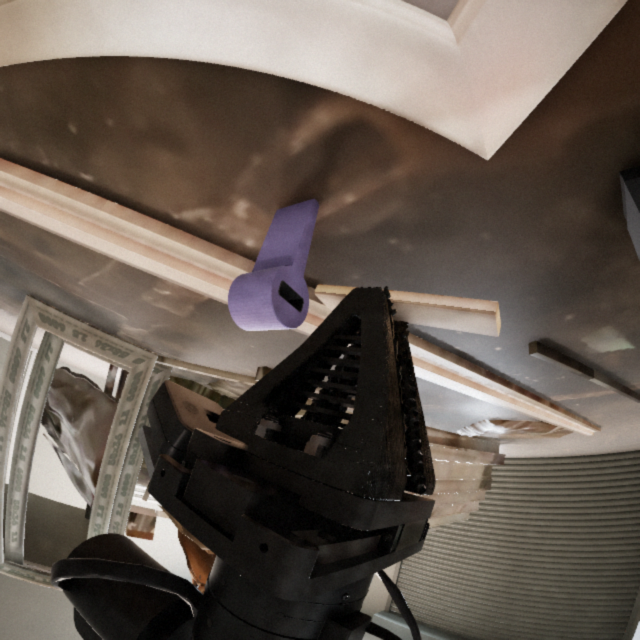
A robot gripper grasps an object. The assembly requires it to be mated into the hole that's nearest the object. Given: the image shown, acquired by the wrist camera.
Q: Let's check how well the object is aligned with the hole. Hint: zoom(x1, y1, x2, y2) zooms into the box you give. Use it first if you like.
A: zoom(210, 220, 430, 440)
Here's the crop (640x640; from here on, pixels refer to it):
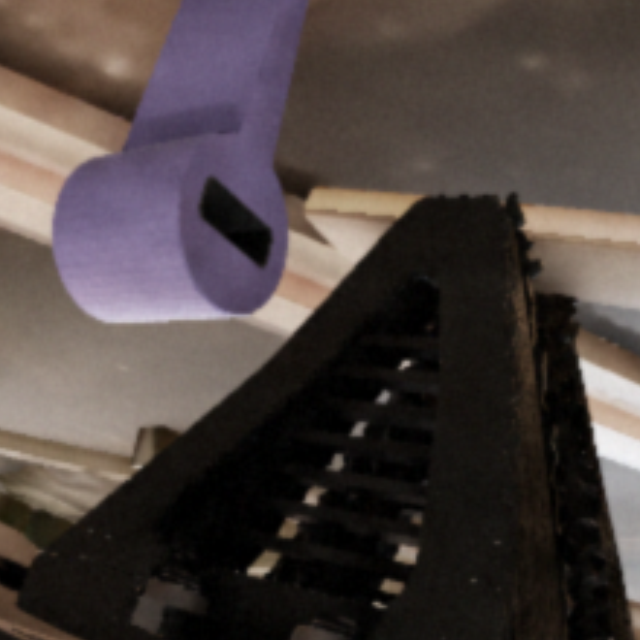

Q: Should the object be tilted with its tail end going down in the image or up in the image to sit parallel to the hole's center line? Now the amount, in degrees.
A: 9.4° up

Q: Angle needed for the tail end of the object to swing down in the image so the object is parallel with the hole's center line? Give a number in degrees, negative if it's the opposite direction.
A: -9.4

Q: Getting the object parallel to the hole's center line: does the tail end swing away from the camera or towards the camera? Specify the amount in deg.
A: 9.7° away

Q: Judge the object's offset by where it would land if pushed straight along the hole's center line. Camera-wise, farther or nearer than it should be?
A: Nearer

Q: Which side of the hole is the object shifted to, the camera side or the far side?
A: The camera side, 2.0 mm.

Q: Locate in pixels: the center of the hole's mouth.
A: (237, 223)

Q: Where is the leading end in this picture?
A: (337, 228)

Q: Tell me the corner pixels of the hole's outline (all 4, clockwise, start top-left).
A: (210, 175), (272, 231), (263, 268), (199, 214)

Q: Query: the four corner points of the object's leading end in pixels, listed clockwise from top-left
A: (315, 183), (369, 242), (357, 270), (301, 213)

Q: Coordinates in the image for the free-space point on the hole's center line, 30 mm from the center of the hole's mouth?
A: (385, 206)

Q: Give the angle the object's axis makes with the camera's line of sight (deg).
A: 50.8

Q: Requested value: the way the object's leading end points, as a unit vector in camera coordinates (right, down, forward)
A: [-0.76, -0.13, 0.64]

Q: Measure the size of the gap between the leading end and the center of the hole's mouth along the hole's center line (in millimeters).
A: 21.6

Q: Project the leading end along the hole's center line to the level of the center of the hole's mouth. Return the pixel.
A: (233, 239)
